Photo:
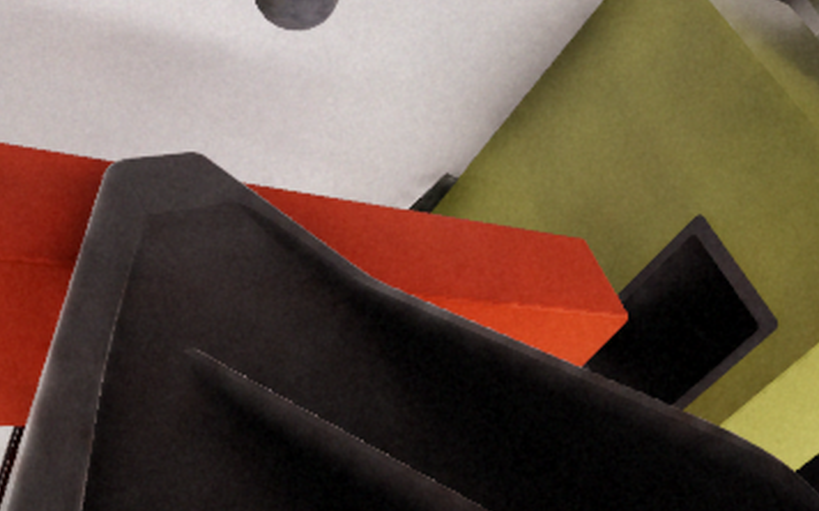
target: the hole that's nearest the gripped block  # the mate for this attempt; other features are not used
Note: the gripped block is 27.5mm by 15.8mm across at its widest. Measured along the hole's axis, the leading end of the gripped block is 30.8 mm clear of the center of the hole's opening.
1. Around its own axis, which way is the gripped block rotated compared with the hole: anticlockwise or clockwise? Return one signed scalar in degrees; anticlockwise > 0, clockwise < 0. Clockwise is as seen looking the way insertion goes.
0

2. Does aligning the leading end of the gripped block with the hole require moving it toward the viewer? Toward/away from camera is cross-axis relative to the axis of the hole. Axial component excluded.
No

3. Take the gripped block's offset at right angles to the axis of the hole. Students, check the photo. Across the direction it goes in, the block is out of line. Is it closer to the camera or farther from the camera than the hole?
Closer

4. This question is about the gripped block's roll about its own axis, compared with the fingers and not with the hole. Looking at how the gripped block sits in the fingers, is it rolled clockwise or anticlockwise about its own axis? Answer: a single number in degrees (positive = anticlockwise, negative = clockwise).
-7

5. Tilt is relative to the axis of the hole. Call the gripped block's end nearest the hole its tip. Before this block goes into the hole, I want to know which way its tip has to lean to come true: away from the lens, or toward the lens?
Away from the lens

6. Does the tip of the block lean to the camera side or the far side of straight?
It leans to the camera side, by 3°.
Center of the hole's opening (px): (662, 338)
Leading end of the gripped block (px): (554, 333)
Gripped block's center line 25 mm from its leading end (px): (428, 323)
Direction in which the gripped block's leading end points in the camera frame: [0.75, 0.09, 0.65]
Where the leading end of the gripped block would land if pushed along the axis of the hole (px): (669, 341)
